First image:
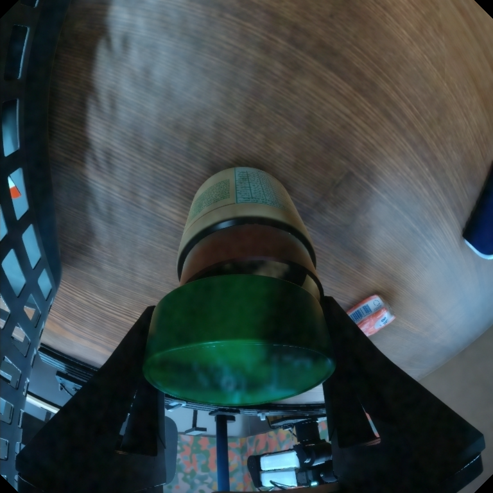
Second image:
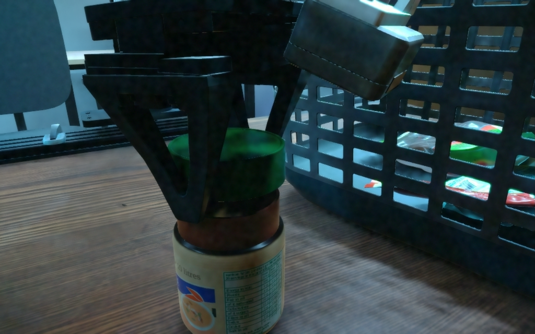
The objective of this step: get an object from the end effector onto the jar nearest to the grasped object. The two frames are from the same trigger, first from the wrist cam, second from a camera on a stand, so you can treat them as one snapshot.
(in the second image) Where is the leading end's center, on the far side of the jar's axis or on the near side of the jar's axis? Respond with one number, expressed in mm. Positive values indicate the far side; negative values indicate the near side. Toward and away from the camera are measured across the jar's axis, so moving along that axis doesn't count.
6
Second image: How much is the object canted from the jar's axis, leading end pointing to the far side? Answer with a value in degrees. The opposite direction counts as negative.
-0.7
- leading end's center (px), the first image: x=238, y=334
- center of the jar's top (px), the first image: x=251, y=313
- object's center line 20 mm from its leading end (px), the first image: x=240, y=382
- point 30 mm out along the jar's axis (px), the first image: x=258, y=385
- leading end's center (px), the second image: x=228, y=176
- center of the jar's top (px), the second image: x=228, y=193
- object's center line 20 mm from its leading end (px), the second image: x=227, y=143
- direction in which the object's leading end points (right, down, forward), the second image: [0.01, 0.93, 0.36]
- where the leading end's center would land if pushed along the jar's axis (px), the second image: x=229, y=188
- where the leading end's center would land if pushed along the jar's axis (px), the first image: x=237, y=318
